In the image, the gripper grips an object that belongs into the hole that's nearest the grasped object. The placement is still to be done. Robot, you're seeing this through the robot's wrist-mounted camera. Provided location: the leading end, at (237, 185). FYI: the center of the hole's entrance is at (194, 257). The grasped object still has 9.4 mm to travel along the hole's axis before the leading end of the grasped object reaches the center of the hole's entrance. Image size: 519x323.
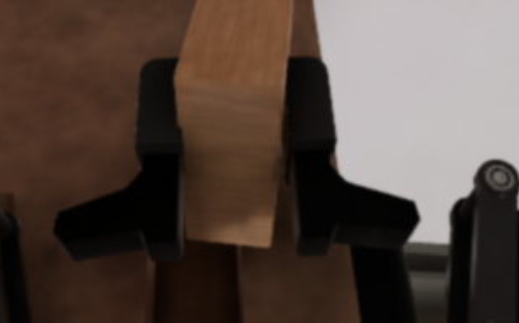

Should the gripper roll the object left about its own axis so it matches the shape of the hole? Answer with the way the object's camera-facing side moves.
No
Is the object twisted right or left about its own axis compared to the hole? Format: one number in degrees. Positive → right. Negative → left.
-10
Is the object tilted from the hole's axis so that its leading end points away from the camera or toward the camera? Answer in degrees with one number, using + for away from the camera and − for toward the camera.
-11
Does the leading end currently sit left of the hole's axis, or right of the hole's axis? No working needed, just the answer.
Right
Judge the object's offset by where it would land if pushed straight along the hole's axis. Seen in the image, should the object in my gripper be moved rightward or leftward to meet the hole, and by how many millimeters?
Leftward, 9 mm
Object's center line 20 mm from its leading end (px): (238, 122)
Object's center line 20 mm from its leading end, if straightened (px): (240, 137)
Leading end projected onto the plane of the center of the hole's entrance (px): (236, 204)
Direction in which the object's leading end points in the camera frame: [-0.02, 0.75, 0.66]
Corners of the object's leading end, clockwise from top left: (209, 131), (282, 138), (270, 250), (185, 240)
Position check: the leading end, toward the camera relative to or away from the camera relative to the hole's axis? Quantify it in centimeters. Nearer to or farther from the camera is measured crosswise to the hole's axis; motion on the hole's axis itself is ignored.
Away, 1.2 cm
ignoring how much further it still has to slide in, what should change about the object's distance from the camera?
make it closer
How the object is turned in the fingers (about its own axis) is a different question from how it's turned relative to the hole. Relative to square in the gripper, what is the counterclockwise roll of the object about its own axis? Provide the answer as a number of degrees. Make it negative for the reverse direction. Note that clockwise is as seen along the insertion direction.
-9
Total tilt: 11 degrees
